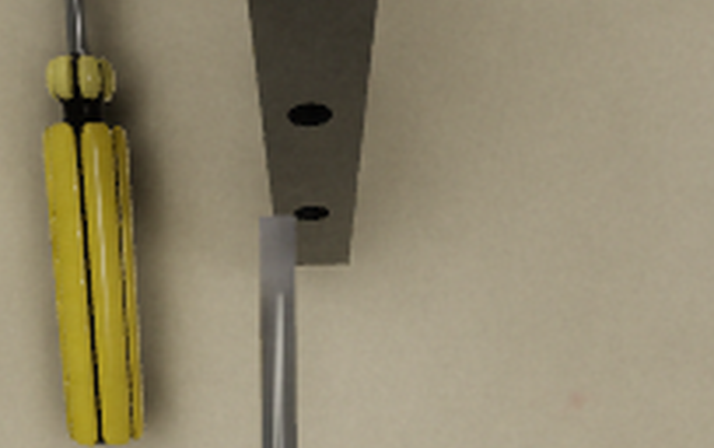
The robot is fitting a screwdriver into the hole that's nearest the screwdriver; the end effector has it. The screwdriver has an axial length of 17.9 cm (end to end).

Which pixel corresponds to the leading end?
(277, 217)
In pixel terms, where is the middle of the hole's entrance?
(310, 115)
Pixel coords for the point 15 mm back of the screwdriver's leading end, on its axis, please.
(278, 323)
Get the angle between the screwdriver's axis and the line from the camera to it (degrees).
69°
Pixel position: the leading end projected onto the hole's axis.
(311, 230)
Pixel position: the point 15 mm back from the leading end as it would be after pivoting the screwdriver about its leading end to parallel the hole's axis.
(278, 322)
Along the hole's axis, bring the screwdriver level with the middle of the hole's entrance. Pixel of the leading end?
(275, 96)
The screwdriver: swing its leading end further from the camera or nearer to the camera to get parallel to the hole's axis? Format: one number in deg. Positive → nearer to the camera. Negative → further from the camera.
-1
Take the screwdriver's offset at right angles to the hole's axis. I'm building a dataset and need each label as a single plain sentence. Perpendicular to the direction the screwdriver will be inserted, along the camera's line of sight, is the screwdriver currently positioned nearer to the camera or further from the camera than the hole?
It is positioned nearer to the camera.
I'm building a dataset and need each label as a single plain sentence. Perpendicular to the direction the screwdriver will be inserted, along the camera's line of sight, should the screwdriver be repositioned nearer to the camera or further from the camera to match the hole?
It should be repositioned further from the camera.
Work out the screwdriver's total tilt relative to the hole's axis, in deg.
1°
